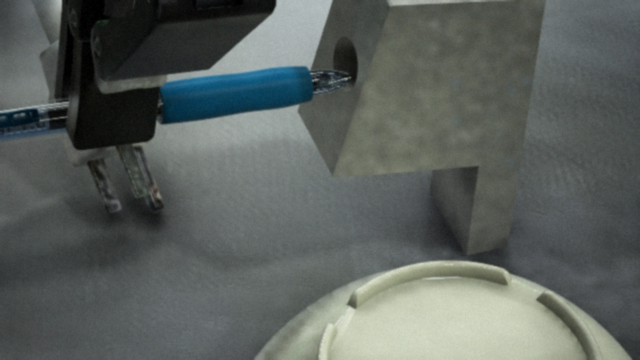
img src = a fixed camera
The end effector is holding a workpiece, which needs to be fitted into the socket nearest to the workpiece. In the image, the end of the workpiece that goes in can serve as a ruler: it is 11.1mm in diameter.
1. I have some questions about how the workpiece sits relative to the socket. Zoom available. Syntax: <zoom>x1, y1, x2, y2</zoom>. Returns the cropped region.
<zoom>160, 0, 390, 230</zoom>
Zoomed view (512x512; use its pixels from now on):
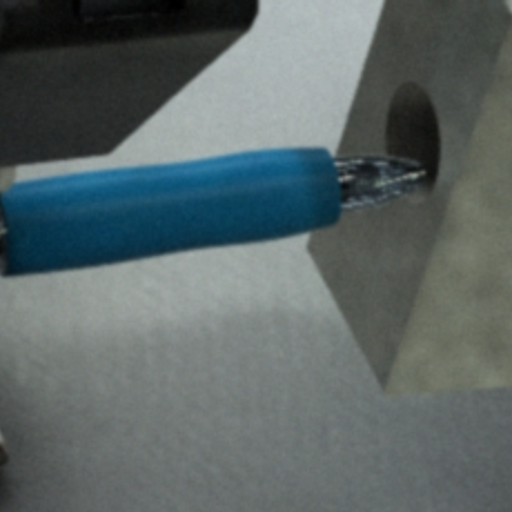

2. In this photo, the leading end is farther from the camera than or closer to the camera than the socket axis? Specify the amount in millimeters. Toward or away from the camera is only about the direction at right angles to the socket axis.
4.7 mm closer

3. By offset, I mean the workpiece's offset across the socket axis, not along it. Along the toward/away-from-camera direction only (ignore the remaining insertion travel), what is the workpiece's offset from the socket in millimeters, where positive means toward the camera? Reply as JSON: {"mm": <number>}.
{"mm": 4.7}

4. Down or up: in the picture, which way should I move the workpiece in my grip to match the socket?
up

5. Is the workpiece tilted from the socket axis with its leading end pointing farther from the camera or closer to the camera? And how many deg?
4.8 degrees closer

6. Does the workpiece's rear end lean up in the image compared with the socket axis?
No
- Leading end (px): (420, 174)
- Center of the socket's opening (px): (412, 142)
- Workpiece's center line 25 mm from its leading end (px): (228, 200)
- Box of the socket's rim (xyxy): [385, 82, 440, 203]
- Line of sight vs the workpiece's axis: 68.4 degrees
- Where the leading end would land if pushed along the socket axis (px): (431, 173)
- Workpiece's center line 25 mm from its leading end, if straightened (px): (233, 185)
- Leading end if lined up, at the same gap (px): (401, 143)
